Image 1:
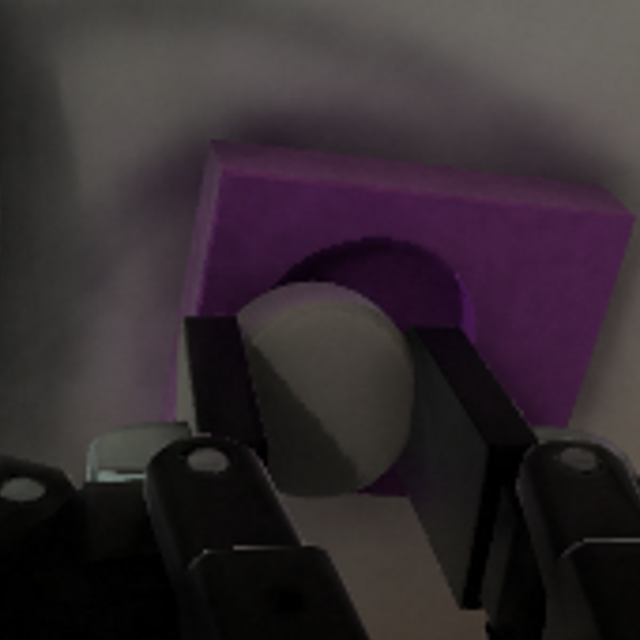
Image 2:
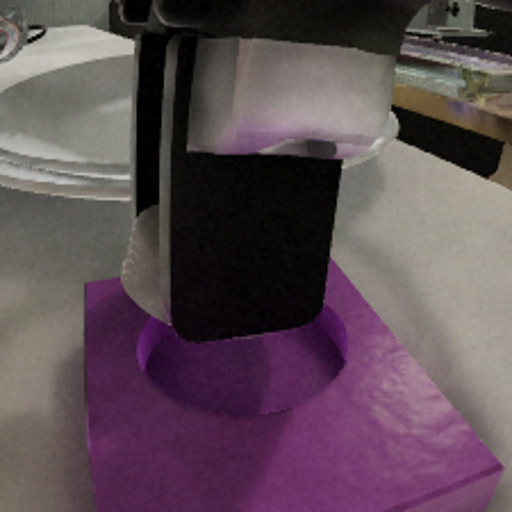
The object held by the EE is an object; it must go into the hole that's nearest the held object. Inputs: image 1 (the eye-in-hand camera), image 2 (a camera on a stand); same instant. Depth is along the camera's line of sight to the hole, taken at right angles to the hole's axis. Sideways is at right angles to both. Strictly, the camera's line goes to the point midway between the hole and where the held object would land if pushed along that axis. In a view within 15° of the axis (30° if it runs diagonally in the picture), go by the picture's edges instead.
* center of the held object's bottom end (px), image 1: (307, 384)
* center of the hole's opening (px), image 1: (362, 347)
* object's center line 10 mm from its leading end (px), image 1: (324, 402)
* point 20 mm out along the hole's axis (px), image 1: (399, 424)
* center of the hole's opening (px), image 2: (242, 337)
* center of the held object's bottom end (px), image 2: (206, 289)
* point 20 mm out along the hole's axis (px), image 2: (238, 223)
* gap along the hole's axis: 5 mm
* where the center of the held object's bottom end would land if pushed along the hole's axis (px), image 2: (208, 312)
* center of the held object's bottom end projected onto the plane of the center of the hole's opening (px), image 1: (300, 367)
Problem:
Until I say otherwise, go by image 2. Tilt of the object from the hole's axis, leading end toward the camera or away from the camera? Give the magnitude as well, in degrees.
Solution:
toward, 5.0 deg
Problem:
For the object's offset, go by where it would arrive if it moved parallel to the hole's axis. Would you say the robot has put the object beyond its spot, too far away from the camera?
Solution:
Yes
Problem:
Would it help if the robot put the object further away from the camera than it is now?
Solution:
No
